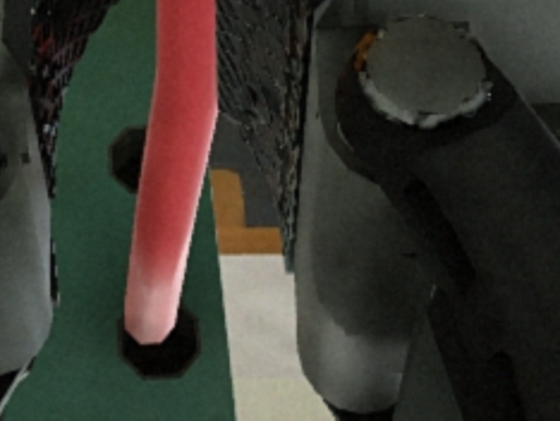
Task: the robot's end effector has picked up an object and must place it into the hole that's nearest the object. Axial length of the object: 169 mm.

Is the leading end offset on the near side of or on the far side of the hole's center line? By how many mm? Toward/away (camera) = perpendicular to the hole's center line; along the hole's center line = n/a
0 mm
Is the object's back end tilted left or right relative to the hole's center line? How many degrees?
Right, 1°
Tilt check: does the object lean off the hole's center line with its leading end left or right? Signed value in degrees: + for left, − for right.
1
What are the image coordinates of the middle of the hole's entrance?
x=158, y=337
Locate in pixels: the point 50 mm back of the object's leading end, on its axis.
x=149, y=177
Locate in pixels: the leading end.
x=149, y=317
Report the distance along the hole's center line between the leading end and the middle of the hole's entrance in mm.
8 mm
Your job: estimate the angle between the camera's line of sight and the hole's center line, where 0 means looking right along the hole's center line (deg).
22°
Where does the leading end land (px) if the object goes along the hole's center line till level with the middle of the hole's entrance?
x=149, y=335
